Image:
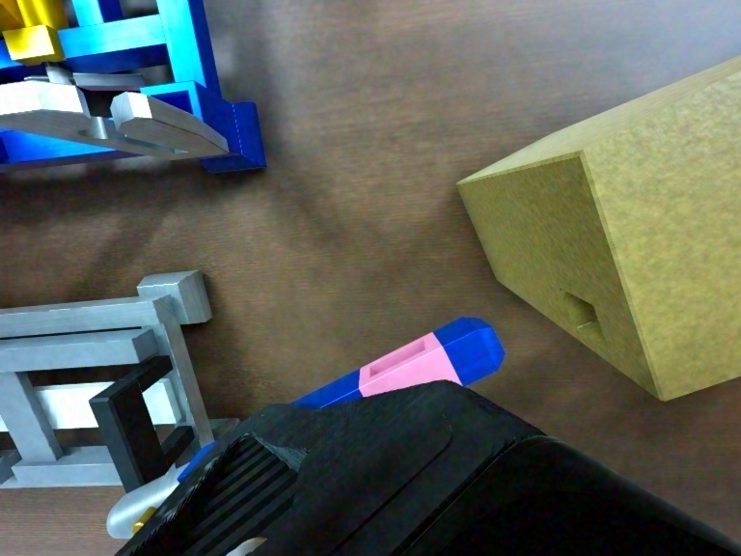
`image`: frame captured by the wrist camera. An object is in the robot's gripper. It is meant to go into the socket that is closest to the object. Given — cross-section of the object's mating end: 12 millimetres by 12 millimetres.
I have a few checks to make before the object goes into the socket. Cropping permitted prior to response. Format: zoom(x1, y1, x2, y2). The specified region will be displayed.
zoom(370, 170, 700, 500)
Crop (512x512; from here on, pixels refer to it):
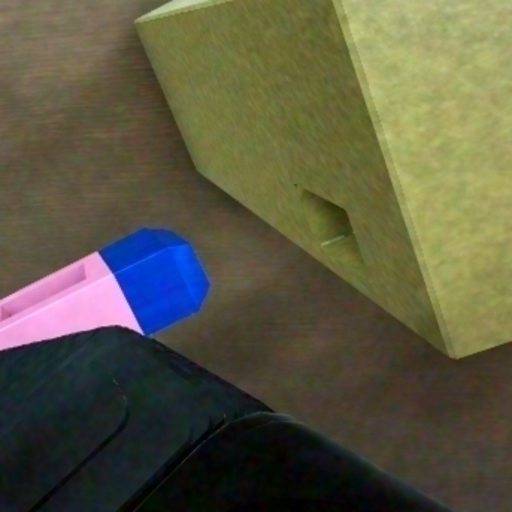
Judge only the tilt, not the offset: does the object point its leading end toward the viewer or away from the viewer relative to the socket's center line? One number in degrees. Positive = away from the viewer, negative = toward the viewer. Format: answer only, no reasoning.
6.0
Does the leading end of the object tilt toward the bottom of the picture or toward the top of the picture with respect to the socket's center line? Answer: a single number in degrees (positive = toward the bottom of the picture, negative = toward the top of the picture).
-4.0
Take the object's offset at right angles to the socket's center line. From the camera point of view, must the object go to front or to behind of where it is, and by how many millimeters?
To behind, 4.9 mm
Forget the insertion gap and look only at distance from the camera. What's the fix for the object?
Move it away from the camera.
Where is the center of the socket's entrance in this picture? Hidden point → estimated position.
(330, 230)
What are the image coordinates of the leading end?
(190, 256)
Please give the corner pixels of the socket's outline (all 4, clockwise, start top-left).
(293, 183), (345, 209), (372, 284), (318, 246)
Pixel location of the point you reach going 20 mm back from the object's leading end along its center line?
(85, 308)
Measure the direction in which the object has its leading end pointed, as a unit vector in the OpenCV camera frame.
[0.89, -0.46, -0.05]
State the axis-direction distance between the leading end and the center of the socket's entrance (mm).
22.6
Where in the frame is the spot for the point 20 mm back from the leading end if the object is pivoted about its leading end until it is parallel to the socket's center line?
(82, 300)
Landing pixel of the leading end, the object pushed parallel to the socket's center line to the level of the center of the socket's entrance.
(324, 200)
